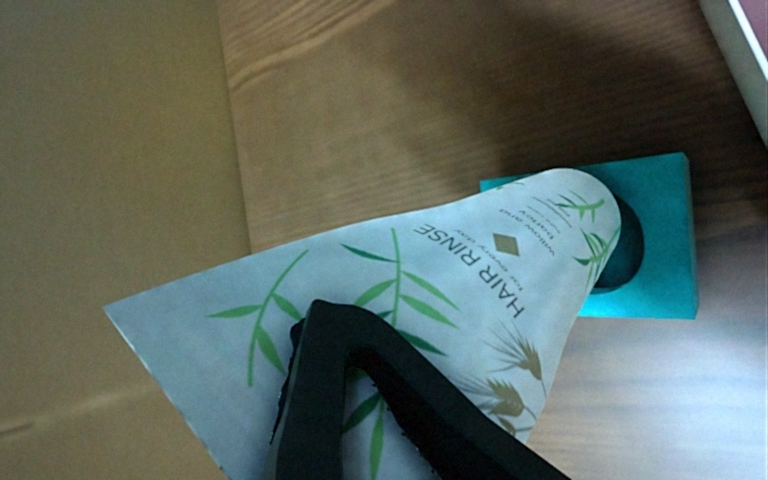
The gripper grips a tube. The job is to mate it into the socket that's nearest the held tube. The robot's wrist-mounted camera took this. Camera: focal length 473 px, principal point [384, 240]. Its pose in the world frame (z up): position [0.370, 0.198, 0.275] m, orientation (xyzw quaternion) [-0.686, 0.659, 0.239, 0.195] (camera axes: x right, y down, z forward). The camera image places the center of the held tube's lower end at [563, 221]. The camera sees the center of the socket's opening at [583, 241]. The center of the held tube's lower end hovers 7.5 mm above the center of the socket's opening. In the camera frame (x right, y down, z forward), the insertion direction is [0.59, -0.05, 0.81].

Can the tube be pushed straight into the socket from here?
Not yet. Tilt the tube's tail end 11.4 degrees toward the top of the picture, pivoting on its leading end. Shift the tube 7 mm to the right and 9 mm toward the bottom of the picture. Then guide it straight in.
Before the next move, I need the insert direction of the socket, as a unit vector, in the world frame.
[0.00, 0.00, -1.00]
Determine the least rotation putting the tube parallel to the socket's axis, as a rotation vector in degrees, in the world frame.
[1, 11, 0]
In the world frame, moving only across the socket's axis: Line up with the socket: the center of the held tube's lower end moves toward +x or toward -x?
-x
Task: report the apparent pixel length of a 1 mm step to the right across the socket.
2.3
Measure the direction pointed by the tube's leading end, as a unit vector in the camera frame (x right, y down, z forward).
[0.59, -0.24, 0.77]
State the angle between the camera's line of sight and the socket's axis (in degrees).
13.3
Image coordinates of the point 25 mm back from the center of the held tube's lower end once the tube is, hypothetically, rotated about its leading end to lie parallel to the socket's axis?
[547, 222]
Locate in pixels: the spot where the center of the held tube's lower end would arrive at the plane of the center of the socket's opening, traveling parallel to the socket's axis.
[568, 220]
